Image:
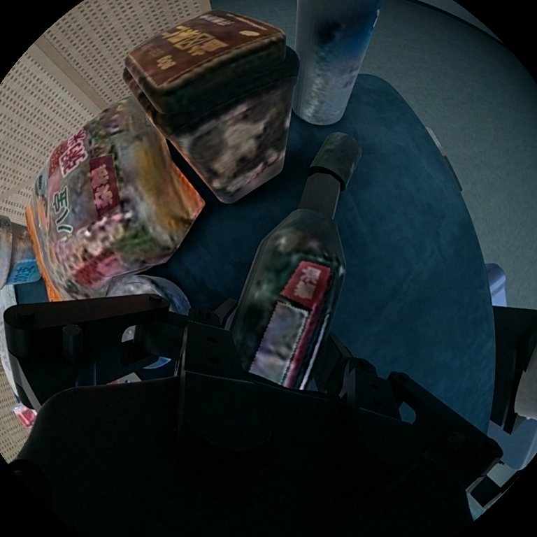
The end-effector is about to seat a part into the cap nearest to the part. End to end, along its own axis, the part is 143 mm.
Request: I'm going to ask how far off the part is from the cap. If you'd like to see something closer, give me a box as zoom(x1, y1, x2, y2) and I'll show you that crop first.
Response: zoom(250, 130, 400, 280)
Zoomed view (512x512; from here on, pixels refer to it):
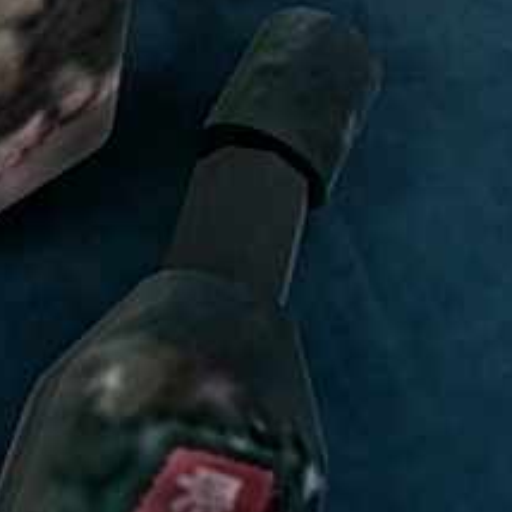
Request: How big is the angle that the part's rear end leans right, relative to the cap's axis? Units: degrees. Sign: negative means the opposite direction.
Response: 10
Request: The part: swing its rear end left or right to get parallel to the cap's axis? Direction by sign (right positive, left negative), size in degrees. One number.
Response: -10
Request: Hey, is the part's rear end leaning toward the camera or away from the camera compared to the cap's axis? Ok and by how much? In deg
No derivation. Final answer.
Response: toward, 10°
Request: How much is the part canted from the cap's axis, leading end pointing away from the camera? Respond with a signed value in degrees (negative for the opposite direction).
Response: 10
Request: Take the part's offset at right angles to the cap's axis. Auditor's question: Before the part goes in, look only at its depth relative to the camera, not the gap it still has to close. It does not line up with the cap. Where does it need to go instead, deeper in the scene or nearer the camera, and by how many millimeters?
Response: Deeper in the scene, 2.7 mm
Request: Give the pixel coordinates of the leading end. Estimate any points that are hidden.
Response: (252, 183)
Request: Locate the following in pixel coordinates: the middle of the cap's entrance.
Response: (260, 169)
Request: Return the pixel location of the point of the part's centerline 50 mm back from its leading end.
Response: (182, 426)
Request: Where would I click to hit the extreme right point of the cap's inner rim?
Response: (315, 200)
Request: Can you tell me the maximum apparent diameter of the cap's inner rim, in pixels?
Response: 124 px
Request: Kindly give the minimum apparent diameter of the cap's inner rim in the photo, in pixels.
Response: 58 px
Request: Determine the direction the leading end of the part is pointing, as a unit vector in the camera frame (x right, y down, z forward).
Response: [0.32, -0.92, 0.21]
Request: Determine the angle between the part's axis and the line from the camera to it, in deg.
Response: 53°
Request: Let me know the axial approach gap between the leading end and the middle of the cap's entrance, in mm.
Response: 5.1 mm
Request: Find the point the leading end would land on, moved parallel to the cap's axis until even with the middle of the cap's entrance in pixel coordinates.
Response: (263, 163)
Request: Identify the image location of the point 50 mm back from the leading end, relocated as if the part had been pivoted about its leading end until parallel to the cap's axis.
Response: (127, 414)
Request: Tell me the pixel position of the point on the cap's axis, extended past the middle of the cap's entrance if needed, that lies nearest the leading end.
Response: (250, 189)
